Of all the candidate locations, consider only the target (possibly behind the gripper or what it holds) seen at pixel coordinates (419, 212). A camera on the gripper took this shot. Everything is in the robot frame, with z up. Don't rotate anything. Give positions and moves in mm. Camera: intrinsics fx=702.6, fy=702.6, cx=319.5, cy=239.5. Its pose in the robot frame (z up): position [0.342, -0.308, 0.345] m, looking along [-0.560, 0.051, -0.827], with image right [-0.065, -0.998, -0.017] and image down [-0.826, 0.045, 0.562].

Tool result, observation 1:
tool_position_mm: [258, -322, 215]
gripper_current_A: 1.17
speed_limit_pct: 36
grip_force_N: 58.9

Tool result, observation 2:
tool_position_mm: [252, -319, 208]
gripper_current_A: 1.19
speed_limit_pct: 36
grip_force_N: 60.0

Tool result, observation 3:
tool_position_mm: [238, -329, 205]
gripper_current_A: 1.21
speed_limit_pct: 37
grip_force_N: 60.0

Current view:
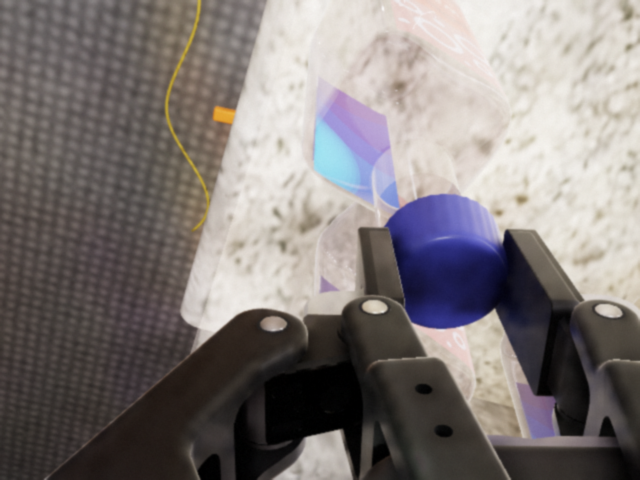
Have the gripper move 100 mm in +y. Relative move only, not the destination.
[0, 100, 0]

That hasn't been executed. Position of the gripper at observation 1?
[258, -322, 215]

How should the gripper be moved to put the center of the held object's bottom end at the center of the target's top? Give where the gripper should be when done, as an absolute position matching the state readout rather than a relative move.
[233, -327, 181]

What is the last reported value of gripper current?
1.21 A
